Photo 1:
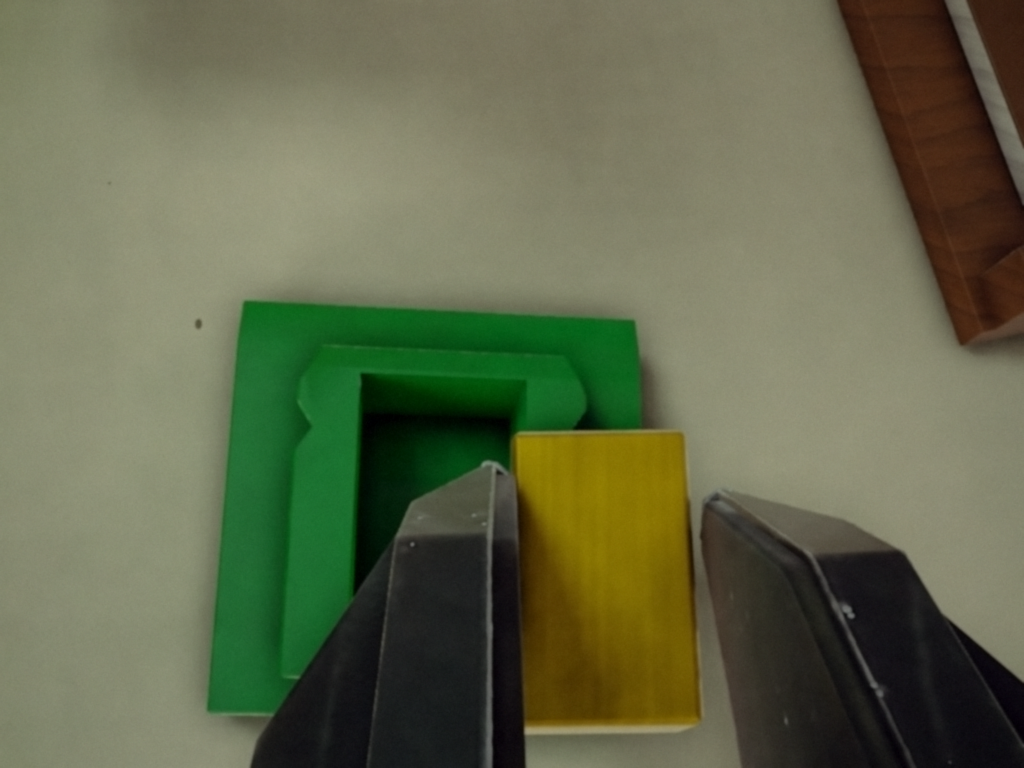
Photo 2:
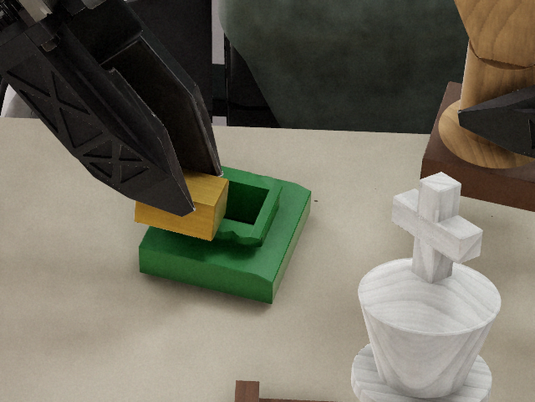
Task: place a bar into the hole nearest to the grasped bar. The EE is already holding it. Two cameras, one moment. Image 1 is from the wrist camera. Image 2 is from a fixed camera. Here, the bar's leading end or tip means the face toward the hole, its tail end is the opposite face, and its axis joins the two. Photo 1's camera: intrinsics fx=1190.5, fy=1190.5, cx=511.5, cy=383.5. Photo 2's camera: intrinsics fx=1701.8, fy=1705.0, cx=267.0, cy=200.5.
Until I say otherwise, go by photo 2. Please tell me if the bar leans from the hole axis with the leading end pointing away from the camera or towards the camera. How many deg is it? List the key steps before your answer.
Leading end at (179, 218)
10 mm back along its center line: (182, 193)
If it were straight, that would be at (179, 195)
The difference has a component of 2.2 px away from the camera
At about 2.2 px/mm, that's 2.2 / 2.2 = 1.0 mm
Its tail end leans asin(1.0 / 10) = 6° that way, so its leading end points towards the camera
So: towards, 6°
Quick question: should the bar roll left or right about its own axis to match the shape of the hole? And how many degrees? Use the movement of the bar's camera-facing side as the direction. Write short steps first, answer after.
Across its leading end, its midline runs from (140, 208) to (218, 228)
Matched to the hole, that would run from (141, 207) to (218, 228)
So it's rolled about 1° right
So: left, 1°
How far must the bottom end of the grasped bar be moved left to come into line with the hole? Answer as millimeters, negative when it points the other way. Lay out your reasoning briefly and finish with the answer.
Leading end at (179, 218), hole at (221, 198)
Gap along the axis ≈ 2.4 mm
Pushed straight in, it lands at (179, 223)
Its miss has a component of 41.4 px left
Scale that way ≈ 3.12 px/mm
Offset = 41.4 / 3.12 = 13.3 mm
So: -13.3
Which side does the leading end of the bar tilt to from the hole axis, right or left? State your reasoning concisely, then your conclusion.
Leading end at (179, 218)
10 mm back along its center line: (182, 193)
If it were straight, that would be at (179, 195)
The difference has a component of 2.5 px right
At about 3.2 px/mm, that's 2.5 / 3.2 = 0.8 mm
Its tail end leans asin(0.8 / 10) = 5° that way, so its leading end points left
So: left
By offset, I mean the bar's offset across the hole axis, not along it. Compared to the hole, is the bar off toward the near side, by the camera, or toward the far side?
Toward the near side, 11.9 mm.
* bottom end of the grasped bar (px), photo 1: (595, 596)
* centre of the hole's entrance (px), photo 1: (440, 506)
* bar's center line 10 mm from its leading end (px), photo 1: (601, 579)
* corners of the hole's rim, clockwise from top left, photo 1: (359, 371), (528, 378), (525, 647), (344, 643)
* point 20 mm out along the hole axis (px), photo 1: (451, 464)
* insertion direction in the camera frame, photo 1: [-0.11, 0.27, 0.96]
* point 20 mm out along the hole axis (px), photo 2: (221, 151)
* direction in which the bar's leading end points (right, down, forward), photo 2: [-0.10, 0.79, 0.61]
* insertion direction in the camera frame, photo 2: [-0.03, 0.72, 0.69]
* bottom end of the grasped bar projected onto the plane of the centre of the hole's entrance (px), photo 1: (591, 598)
